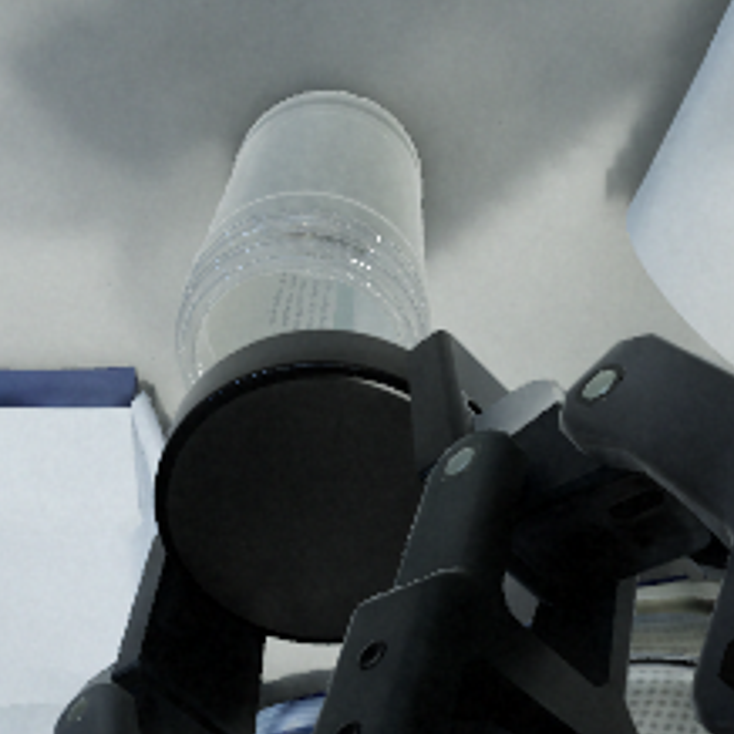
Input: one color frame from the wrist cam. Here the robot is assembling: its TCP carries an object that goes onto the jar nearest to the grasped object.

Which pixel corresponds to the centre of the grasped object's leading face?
[325, 474]
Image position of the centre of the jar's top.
[297, 367]
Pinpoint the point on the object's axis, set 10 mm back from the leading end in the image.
[323, 506]
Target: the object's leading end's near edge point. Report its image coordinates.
[344, 328]
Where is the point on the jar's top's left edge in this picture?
[176, 349]
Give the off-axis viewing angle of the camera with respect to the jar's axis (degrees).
30
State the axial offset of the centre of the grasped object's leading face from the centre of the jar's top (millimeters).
27.7
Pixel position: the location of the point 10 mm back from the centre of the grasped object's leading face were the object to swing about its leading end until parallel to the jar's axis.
[321, 512]
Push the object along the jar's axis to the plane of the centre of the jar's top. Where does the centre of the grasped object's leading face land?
[333, 385]
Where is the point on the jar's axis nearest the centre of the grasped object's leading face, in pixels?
[283, 454]
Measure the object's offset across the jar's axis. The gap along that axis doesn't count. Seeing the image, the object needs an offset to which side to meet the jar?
The left
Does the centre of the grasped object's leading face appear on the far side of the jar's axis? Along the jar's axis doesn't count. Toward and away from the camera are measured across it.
Yes
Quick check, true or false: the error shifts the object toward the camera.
False
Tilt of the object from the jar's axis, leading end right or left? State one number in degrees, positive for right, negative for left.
-1
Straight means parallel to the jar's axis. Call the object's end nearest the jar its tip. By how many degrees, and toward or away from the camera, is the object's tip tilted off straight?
6 degrees, away from the camera.
